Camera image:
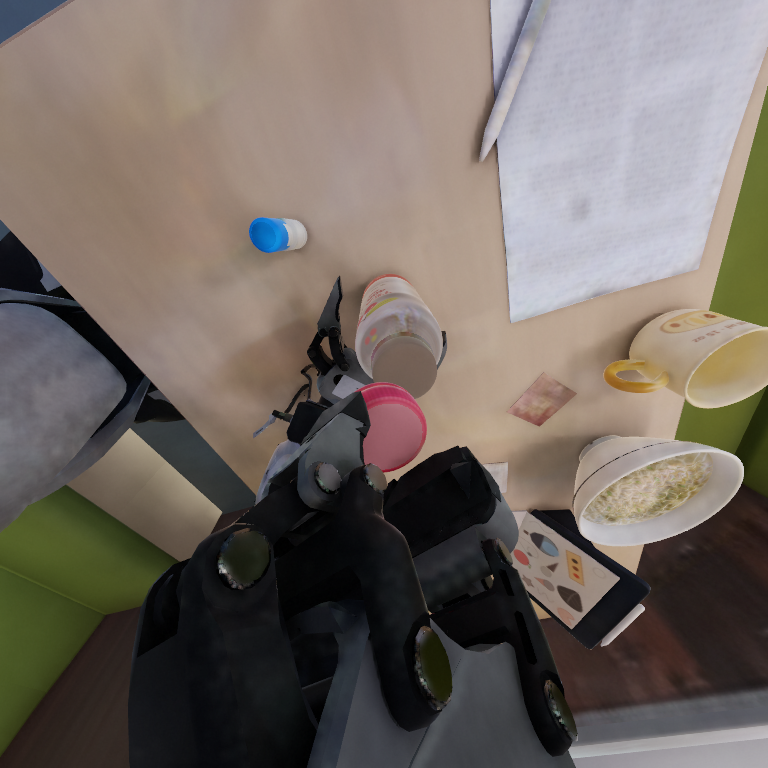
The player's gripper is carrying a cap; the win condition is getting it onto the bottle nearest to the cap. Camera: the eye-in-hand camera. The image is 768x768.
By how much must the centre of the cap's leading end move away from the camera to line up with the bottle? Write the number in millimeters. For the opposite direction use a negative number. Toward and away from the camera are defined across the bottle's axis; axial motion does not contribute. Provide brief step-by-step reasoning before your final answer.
Leading end at [379, 420], bottle at [404, 374]
Gap along the axis ≈ 26.0 mm
Pushed straight on, it lands at [378, 393]
Its miss has a component of 15.6 px further from the camera
Scale that way ≈ 1.48 px/mm
Offset = 15.6 / 1.48 = 10.5 mm
So: -10.5
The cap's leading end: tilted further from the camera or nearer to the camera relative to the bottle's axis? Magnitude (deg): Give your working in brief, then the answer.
If it were straight, the cap would be seen about 38° from end-on
It's seen about 30° from end-on
Its back end leans 38 - 30 = 8° nearer to the camera, so its leading end points further from the camera
So: Further, 8 deg
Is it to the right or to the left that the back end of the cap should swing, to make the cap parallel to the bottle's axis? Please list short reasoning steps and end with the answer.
Leading end at [379, 420]
10 mm back along its center line: [383, 429]
If it were straight, that would be at [379, 433]
The difference has a component of 4.3 px to the right
At about 2.1 px/mm, that's 4.3 / 2.1 = 2.0 mm
Its back end leans asin(2.0 / 10) = 12° that way, so its leading end points to the left
So: Left
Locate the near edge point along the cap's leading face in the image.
[372, 382]
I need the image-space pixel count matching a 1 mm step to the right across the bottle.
1.7
